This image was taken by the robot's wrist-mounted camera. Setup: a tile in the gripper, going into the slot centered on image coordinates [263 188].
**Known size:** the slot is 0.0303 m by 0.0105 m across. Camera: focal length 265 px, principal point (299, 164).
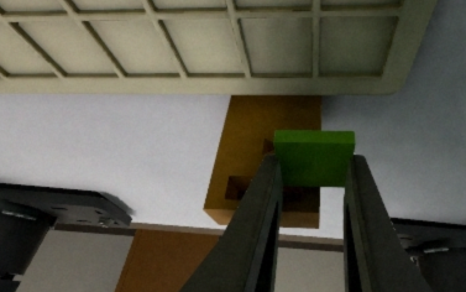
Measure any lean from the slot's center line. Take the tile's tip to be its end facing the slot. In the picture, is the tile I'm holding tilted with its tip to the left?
Yes
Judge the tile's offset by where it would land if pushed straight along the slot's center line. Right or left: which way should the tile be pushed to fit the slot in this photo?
It should be pushed to the left.
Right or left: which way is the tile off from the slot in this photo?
It's off to the right.
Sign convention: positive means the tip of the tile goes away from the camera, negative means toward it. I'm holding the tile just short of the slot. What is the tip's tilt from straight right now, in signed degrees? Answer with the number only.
-7
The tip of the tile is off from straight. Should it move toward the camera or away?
away
